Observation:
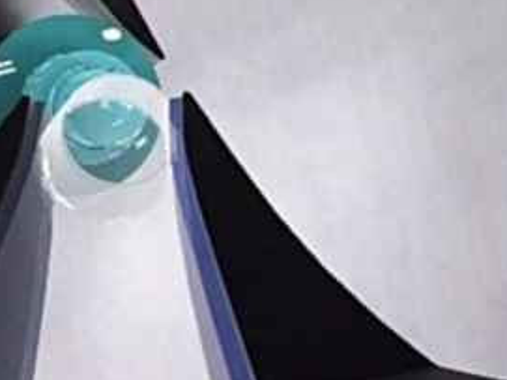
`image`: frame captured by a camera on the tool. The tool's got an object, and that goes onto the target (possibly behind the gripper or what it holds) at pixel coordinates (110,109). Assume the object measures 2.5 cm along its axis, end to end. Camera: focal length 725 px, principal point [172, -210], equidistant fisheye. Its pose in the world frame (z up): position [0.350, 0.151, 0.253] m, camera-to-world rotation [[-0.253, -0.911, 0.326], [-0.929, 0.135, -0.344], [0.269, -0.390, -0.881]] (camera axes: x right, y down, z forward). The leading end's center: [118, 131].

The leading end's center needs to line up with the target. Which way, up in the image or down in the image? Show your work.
Leading end at [118, 131], target at [110, 109]
Gap along the axis ≈ 7.4 mm
Pushed straight on, it lands at [110, 128]
Its miss has a component of 19.4 px down in the image
Scale that way ≈ 5.3 px/mm
Offset = 19.4 / 5.3 = 3.7 mm
Final answer: Up

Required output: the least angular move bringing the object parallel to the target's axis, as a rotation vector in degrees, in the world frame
[17, 3, 0]

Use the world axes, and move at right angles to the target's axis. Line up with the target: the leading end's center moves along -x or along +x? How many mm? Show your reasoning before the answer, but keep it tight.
Move right ≈ -0.1 mm, along [-0.26, -0.96, 0.00]
Move down in the image ≈ -3.7 mm, along [-0.96, 0.26, 0.00]
x: -0.1 × -0.26 + -3.7 × -0.96 = 3.6 mm
Final answer: +x, 3.6 mm

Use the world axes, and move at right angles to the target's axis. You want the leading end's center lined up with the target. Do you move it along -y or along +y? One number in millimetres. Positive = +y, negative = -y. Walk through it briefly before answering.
Move right ≈ -0.1 mm, along [-0.26, -0.96, 0.00]
Move down in the image ≈ -3.7 mm, along [-0.96, 0.26, 0.00]
y: -0.1 × -0.96 + -3.7 × 0.26 = -0.9 mm
Final answer: -0.9

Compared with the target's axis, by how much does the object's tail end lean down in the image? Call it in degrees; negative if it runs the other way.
8

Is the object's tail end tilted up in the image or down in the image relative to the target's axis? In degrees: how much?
Down, 8 degrees

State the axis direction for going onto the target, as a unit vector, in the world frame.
[0.00, 0.00, -1.00]

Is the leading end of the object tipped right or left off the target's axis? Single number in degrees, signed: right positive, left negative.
16

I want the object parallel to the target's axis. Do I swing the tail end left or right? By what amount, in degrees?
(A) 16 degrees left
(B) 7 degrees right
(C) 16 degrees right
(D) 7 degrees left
C

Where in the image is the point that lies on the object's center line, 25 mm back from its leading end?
[105, 163]

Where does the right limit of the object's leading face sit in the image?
[178, 133]

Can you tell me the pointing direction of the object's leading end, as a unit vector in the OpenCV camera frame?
[0.01, 0.28, 0.96]

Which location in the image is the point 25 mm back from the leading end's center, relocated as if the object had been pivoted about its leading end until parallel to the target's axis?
[154, 140]

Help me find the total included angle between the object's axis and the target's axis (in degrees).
18 degrees
